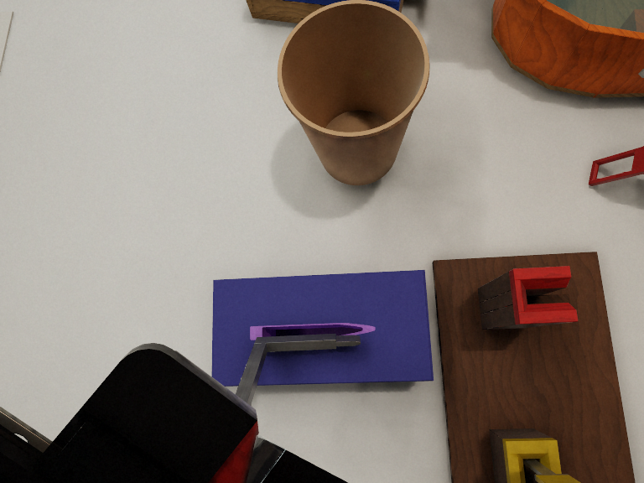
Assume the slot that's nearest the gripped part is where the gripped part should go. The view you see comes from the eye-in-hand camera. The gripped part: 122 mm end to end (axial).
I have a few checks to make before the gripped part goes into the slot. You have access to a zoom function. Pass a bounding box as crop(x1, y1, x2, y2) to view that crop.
crop(180, 123, 540, 483)
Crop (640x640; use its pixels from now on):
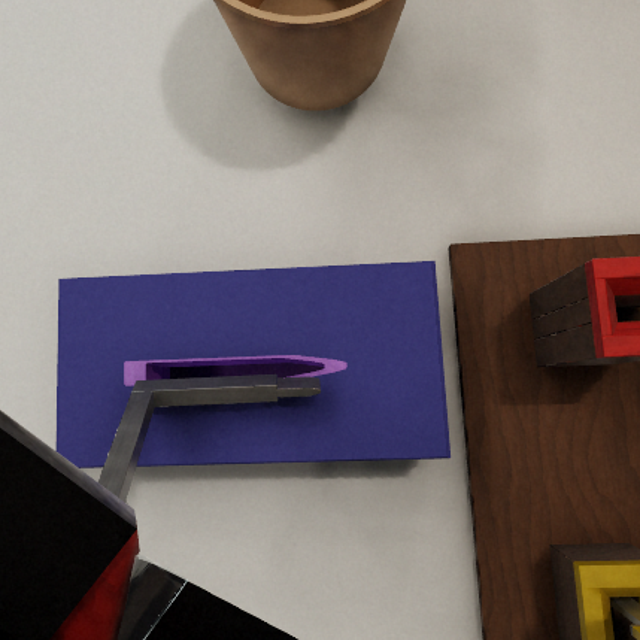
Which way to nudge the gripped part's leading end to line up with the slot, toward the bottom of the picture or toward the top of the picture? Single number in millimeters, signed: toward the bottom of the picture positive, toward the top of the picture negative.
-4.2
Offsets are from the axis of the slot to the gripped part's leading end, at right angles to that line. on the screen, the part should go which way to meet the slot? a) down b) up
b
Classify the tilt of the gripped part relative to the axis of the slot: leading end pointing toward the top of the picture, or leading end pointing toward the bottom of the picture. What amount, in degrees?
27 degrees up
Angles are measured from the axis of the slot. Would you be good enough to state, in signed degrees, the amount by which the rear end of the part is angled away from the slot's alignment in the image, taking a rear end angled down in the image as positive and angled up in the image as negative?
+27°
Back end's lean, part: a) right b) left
a
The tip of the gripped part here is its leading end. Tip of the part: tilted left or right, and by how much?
Left by 3°
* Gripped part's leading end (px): (227,384)
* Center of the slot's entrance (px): (234,369)
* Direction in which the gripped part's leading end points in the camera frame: [0.03, -0.25, 0.97]
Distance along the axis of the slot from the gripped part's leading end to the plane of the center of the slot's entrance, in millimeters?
Can't tell exactly from nearly end-on: probably 0 to 15 mm. A side view would settle it.
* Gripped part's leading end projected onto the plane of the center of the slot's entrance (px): (230,384)
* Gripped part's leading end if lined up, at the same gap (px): (230,368)
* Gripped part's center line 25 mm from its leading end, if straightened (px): (214,382)
